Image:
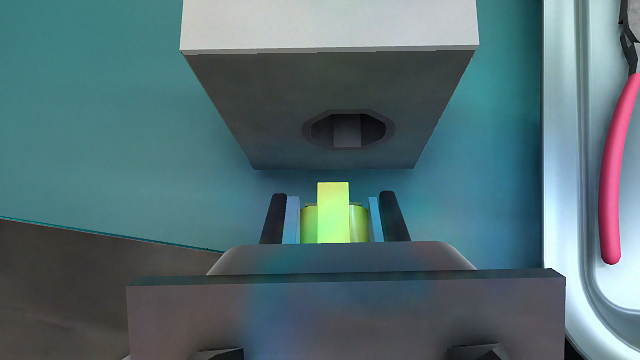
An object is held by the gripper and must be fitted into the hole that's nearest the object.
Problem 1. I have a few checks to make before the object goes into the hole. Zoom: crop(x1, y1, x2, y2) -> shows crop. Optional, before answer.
crop(240, 50, 490, 300)
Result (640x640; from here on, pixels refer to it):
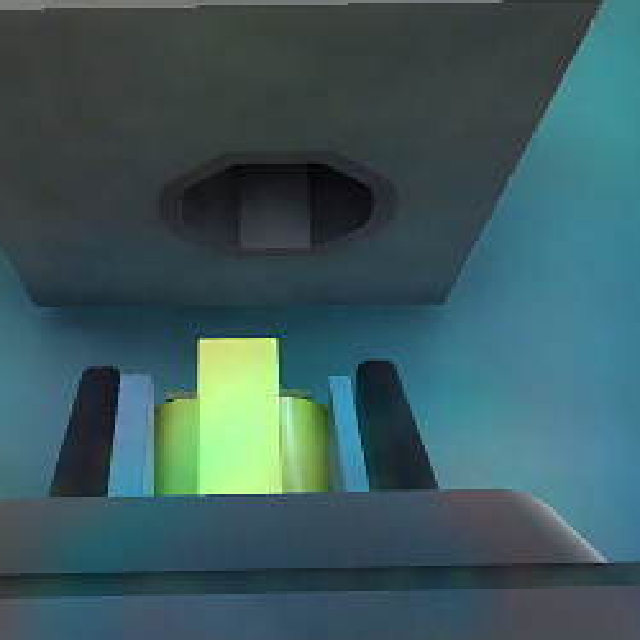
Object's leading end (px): [239, 385]
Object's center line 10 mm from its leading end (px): [240, 473]
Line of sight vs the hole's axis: 70 deg
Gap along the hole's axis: 22 mm
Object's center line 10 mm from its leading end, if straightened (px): [239, 477]
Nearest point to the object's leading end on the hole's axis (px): [278, 396]
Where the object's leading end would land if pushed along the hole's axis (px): [238, 191]
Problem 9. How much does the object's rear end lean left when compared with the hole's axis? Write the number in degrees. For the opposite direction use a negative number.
-1
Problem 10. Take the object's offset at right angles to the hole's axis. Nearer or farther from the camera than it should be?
nearer
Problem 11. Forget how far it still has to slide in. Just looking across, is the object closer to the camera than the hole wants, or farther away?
closer
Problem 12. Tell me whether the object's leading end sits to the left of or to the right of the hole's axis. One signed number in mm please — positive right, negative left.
-4
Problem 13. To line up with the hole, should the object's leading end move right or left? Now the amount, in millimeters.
4 mm right
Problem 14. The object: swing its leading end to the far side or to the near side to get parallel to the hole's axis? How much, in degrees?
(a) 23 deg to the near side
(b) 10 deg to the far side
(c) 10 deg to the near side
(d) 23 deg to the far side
c
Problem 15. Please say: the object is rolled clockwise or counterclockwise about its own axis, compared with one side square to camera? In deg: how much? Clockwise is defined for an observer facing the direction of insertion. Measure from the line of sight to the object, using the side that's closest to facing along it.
0 deg
